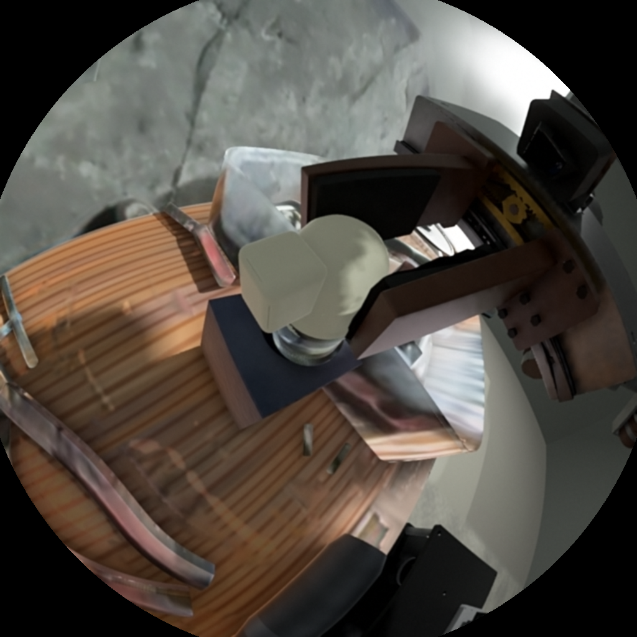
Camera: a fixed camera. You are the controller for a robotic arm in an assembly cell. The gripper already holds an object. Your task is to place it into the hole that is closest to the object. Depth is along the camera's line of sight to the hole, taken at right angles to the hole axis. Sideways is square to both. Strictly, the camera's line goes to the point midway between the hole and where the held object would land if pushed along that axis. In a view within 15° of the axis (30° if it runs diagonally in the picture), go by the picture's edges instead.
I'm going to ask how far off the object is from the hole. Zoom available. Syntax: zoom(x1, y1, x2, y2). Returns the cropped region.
zoom(170, 150, 440, 420)
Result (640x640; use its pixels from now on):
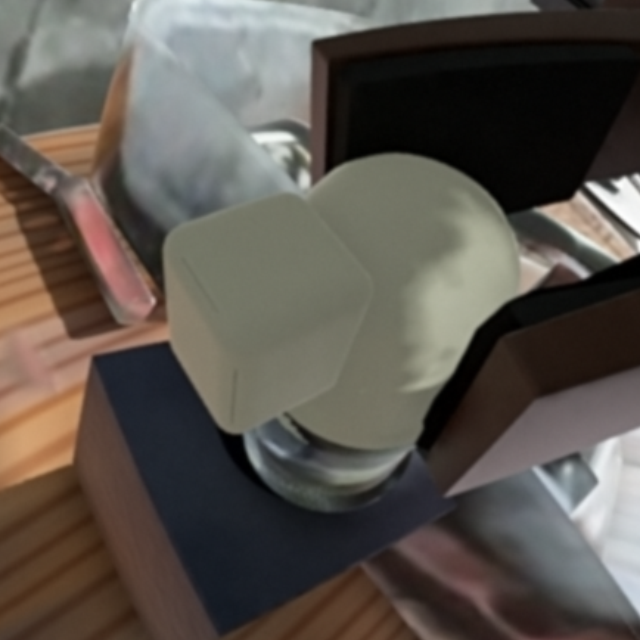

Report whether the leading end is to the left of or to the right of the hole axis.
Right

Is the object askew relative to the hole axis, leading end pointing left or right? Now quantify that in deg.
Right, 10°

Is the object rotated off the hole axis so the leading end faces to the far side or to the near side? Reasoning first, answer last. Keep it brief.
If it were straight, the object would be seen about 41° from end-on
It's seen about 27° from end-on
Its top leans 41 - 27 = 14° to the near side, so its leading end points to the far side
=> Far side

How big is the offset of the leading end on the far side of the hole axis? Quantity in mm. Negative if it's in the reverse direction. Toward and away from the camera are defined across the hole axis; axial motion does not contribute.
-0.9

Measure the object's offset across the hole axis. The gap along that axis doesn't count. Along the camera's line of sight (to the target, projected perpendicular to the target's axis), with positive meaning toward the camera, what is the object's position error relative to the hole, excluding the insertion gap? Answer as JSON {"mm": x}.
{"mm": 0.9}

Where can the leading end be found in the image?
(328, 430)

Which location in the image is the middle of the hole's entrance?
(296, 423)

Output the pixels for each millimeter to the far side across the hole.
5.2

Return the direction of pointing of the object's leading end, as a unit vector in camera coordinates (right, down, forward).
[-0.22, 0.47, 0.86]

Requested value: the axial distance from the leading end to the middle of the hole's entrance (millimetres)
4.9 mm

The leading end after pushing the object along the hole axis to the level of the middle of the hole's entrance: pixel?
(313, 445)

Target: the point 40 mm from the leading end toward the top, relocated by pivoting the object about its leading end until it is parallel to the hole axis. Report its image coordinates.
(521, 230)
